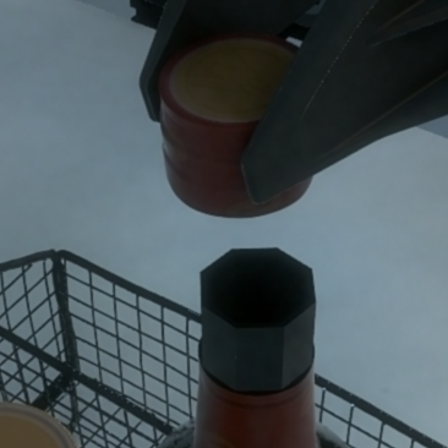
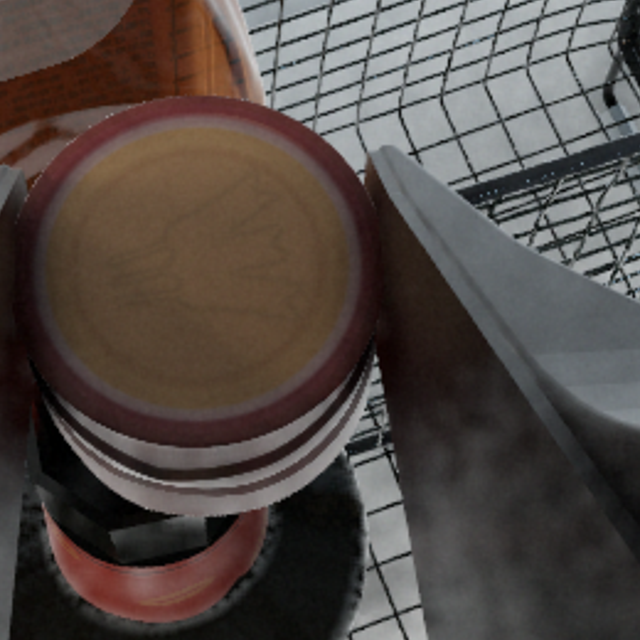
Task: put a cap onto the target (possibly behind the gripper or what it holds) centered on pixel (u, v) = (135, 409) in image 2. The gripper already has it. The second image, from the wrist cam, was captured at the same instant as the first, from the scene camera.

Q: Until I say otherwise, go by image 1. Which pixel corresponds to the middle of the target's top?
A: (256, 286)
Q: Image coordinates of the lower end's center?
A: (240, 172)
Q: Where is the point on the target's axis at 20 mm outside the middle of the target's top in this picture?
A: (257, 218)
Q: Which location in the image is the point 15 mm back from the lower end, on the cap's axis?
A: (239, 116)
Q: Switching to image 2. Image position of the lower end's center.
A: (208, 356)
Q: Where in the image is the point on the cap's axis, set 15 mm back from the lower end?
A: (201, 301)
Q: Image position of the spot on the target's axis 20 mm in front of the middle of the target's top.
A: (122, 357)
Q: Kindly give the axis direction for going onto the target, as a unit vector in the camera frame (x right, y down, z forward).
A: [-0.03, 0.38, 0.92]
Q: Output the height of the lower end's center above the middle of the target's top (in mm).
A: 26.0
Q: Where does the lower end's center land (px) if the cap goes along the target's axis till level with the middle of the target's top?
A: (213, 424)
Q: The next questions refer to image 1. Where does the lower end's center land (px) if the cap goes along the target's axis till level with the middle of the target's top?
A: (240, 261)
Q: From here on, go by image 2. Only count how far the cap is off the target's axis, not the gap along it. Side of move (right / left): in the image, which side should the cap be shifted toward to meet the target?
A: Left
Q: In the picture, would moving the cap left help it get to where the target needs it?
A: Yes
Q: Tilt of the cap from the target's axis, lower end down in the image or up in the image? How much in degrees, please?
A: 2° down
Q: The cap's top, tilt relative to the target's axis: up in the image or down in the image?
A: up
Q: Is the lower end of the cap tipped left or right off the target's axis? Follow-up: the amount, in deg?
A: 1° right
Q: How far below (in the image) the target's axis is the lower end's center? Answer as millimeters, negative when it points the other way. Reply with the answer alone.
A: 1.6
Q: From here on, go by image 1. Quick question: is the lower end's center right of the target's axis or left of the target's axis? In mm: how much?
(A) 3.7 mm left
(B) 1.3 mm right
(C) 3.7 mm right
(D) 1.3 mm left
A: A
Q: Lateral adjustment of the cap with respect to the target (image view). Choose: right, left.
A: Right
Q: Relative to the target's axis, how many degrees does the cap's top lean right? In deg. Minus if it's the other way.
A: -1
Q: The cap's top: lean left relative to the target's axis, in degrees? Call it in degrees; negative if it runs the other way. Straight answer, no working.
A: 1
